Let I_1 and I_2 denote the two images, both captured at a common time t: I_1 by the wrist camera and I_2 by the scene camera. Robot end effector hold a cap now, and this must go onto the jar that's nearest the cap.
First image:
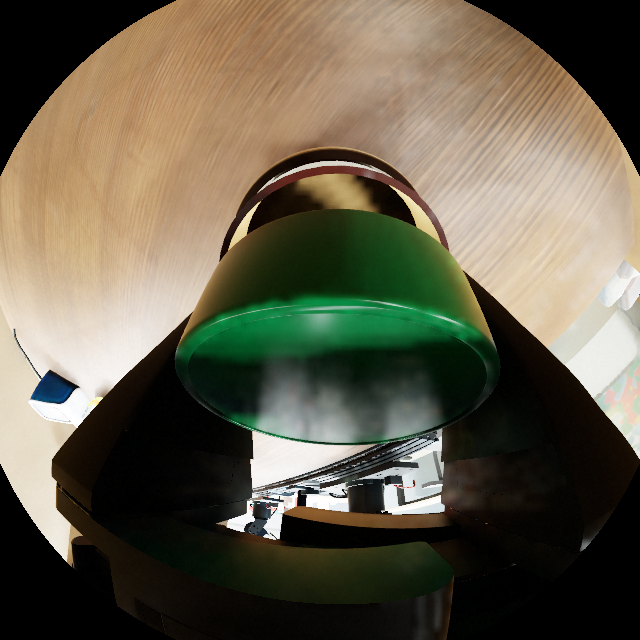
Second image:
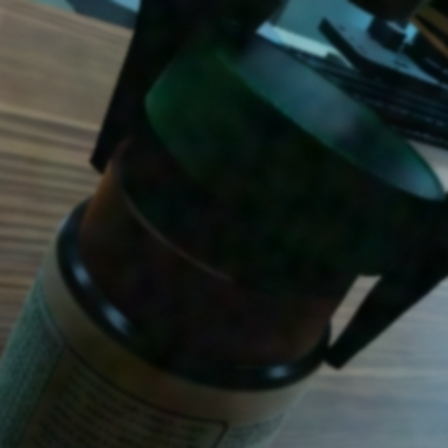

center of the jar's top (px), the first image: (337, 291)
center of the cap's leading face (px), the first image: (338, 337)
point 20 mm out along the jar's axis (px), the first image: (343, 352)
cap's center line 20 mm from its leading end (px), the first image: (335, 413)
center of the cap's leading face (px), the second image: (276, 175)
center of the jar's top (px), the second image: (243, 205)
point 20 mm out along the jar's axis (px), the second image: (284, 130)
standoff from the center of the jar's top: 5.7 mm
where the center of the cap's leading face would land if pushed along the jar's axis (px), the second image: (265, 195)
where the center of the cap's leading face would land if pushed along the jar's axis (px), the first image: (337, 322)
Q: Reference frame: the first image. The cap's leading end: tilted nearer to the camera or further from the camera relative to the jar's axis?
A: nearer
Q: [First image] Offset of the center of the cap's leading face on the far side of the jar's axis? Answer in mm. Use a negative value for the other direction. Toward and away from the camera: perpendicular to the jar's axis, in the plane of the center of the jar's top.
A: 10.1
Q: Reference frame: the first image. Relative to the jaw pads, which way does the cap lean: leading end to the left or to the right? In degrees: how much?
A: 0°
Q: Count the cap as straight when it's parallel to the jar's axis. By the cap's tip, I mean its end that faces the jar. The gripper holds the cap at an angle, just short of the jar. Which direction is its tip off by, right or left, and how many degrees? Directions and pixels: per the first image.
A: Right, 5 degrees
